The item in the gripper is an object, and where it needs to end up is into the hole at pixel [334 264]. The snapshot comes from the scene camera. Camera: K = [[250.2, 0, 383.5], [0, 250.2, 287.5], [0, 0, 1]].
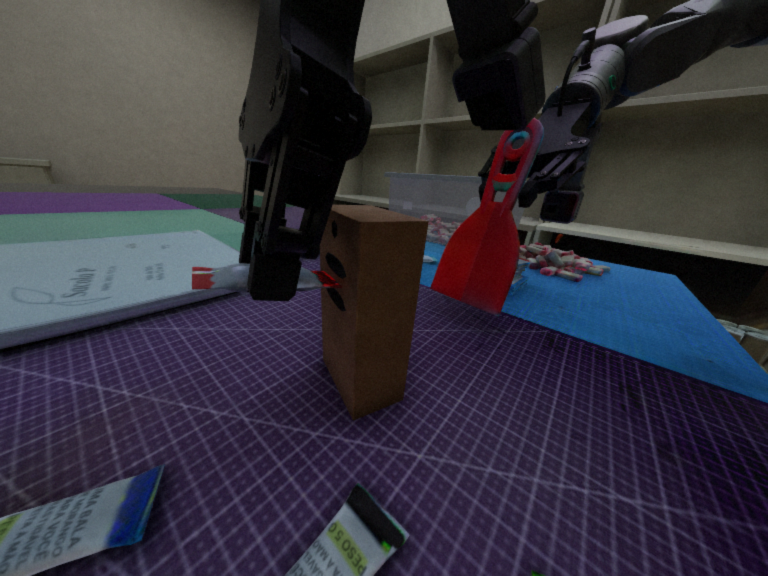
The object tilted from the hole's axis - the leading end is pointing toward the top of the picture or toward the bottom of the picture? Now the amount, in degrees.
down, 7 deg
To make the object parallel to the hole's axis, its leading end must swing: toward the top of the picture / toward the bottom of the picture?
up
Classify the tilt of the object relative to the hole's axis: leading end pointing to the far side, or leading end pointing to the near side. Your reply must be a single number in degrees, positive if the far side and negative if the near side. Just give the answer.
7
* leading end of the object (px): [332, 278]
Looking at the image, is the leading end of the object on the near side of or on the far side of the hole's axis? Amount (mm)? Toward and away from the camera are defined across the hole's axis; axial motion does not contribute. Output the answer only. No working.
far side, 2.6 mm
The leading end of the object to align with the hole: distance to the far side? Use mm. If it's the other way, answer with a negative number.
-2.6
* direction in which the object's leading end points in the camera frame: [0.81, -0.01, 0.59]
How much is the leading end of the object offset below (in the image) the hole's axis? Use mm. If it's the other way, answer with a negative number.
7.8
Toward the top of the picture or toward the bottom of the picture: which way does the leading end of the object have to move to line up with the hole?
up
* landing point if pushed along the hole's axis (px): [334, 278]
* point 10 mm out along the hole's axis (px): [316, 266]
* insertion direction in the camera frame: [0.87, -0.14, 0.47]
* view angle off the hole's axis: 72 deg
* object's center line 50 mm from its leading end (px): [227, 278]
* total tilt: 10 deg
